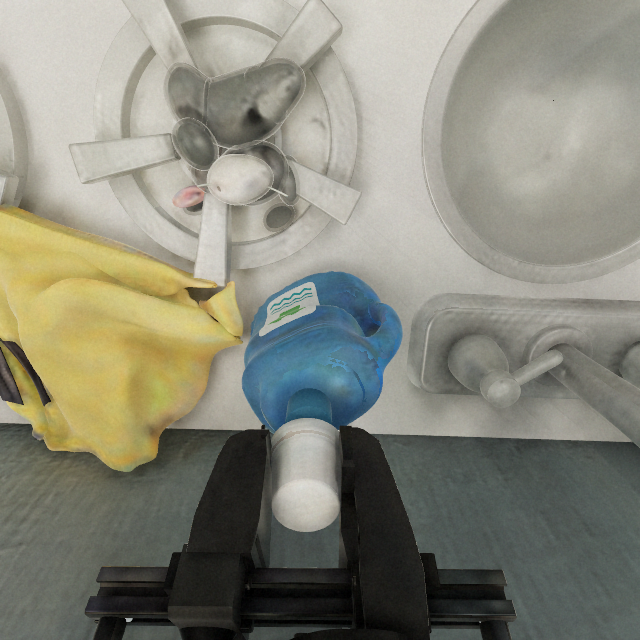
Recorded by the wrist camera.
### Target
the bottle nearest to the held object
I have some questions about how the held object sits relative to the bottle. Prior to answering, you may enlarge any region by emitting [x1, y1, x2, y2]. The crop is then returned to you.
[200, 360, 360, 520]
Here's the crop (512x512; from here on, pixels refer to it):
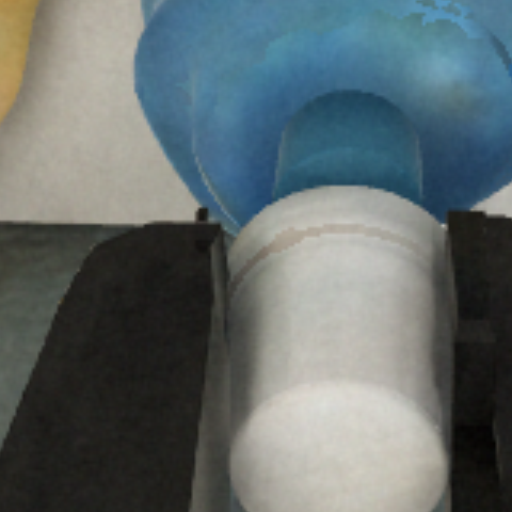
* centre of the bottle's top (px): (347, 216)
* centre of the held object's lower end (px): (344, 285)
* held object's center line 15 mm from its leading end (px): (341, 394)
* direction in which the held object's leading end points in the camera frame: [-0.01, -0.37, 0.93]
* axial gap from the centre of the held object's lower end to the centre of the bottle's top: 1.5 mm
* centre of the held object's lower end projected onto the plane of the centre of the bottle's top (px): (344, 276)
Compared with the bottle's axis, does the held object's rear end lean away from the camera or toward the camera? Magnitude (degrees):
away, 3 deg
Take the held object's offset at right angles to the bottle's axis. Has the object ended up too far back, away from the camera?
Yes
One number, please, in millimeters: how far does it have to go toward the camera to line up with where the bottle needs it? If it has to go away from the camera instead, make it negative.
+7.1 mm
